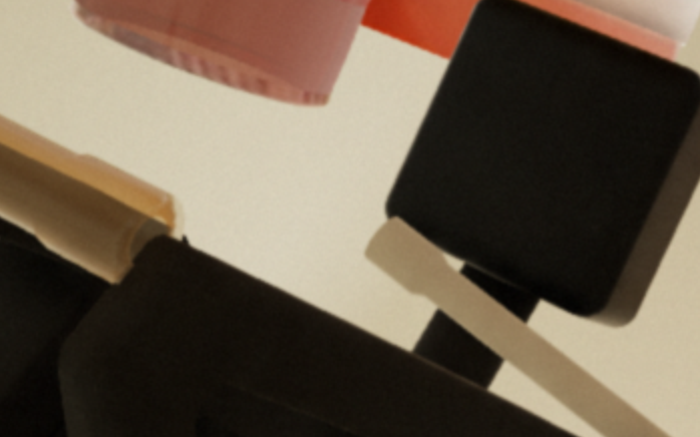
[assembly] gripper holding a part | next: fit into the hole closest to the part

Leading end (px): (379, 235)
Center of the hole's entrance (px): (147, 241)
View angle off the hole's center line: 54.7 deg
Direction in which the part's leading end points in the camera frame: [-0.77, -0.60, 0.22]
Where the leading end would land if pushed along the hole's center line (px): (174, 151)
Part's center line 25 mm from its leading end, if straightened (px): (657, 351)
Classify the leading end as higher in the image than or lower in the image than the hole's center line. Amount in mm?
Higher, 8.0 mm
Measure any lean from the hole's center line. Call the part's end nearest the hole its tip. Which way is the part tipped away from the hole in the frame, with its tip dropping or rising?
rising
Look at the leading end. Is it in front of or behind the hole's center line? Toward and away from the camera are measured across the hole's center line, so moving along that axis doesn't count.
In front
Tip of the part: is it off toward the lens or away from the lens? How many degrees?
Toward the lens, 11.0°
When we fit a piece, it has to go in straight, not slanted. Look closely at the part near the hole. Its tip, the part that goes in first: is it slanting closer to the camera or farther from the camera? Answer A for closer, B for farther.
A
